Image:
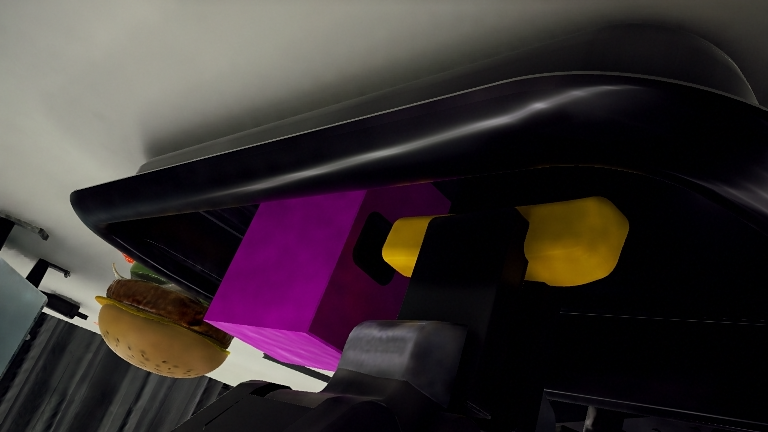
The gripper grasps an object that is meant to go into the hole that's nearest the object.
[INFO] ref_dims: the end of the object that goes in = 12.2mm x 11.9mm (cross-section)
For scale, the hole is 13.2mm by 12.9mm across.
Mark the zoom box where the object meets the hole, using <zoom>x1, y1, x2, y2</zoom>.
<zoom>230, 102, 560, 432</zoom>
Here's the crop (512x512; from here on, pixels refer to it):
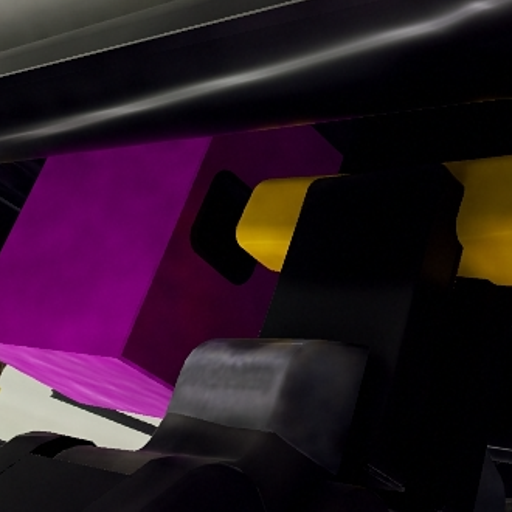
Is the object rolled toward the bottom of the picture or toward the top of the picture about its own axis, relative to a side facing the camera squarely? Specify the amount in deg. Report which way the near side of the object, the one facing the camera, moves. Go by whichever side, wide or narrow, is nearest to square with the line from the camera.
Up, 33°
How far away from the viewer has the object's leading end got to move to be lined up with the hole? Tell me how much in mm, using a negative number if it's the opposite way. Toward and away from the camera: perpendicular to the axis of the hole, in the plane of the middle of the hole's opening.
4.2
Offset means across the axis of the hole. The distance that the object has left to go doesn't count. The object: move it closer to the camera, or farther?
Farther
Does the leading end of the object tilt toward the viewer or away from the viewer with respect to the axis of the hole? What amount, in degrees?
0°
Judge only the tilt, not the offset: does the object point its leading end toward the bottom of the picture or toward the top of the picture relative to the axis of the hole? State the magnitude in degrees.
0°
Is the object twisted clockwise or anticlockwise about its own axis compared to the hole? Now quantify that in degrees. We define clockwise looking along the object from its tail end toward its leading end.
Clockwise, 2°
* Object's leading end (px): (257, 227)
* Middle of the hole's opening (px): (232, 227)
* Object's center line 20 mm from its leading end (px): (362, 223)
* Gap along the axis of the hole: 9.8 mm
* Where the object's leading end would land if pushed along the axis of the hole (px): (213, 228)
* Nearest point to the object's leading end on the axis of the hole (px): (277, 226)
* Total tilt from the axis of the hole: 0°
